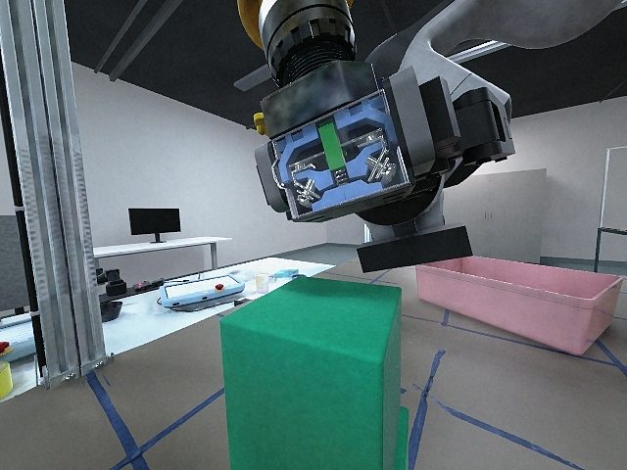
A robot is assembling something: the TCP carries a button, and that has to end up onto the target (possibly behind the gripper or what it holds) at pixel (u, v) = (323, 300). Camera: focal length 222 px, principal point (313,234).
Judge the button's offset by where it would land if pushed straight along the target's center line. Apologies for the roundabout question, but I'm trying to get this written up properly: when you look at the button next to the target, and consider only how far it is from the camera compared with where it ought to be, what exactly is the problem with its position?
It's too close to the camera
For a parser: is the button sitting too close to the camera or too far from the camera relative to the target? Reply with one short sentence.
It is too close to the camera.
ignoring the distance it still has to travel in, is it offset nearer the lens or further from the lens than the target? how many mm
nearer the lens, 3.0 mm
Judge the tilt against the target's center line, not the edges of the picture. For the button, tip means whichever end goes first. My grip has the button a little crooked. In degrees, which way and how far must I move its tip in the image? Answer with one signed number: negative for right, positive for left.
14°
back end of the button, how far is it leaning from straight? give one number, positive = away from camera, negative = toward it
+6°
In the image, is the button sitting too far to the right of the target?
Yes
